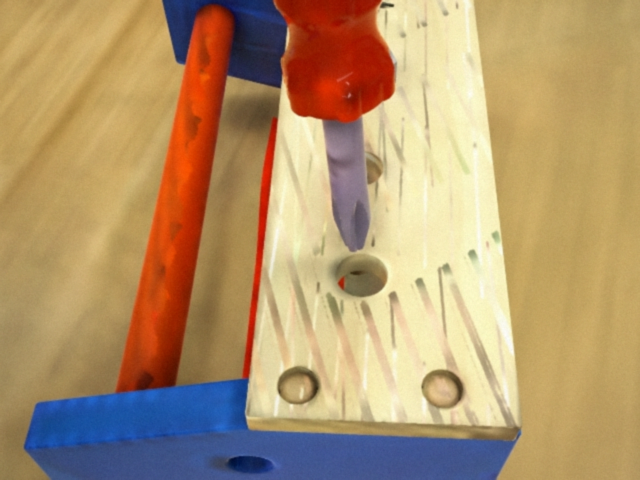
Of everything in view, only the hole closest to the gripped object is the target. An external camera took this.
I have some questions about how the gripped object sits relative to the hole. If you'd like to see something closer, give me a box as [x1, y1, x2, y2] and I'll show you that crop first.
[280, 180, 450, 350]
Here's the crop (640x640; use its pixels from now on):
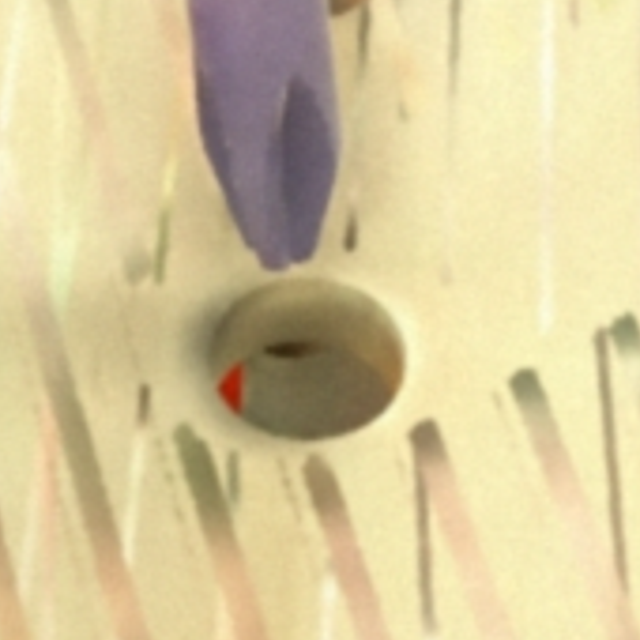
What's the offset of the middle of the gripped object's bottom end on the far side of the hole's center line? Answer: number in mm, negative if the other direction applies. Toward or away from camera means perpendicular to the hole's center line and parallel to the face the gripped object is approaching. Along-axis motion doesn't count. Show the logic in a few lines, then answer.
Bottom at [282, 251], hole at [308, 355]
Gap along the axis ≈ 9.4 mm
Pushed straight in, it lands at [279, 322]
Its miss has a component of 32.2 px away from the camera
Scale that way ≈ 10.96 px/mm
Offset = 32.2 / 10.96 = 2.9 mm
=> 2.9
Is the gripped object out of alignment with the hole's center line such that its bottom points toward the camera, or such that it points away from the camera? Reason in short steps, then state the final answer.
If it were straight, the gripped object would be seen about 35° from end-on
It's seen about 40° from end-on
Its tail end leans 40 - 35 = 5° away from the camera, so its bottom points toward the camera
=> toward
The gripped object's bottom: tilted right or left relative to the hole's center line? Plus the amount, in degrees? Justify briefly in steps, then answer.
Bottom at [282, 251]
20 mm back along its center line: [263, 63]
If it were straight, that would be at [290, 83]
The difference has a component of 27.8 px left
At about 14.62 px/mm, that's 27.8 / 14.62 = 1.9 mm
Its tail end leans asin(1.9 / 20) = 5° that way, so its bottom points right
=> 5° right
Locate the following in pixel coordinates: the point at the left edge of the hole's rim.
[211, 350]
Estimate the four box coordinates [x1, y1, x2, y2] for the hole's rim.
[211, 276, 405, 438]
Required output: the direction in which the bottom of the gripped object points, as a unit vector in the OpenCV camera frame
[0.10, 0.65, 0.75]
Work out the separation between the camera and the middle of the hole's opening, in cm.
21.9 cm
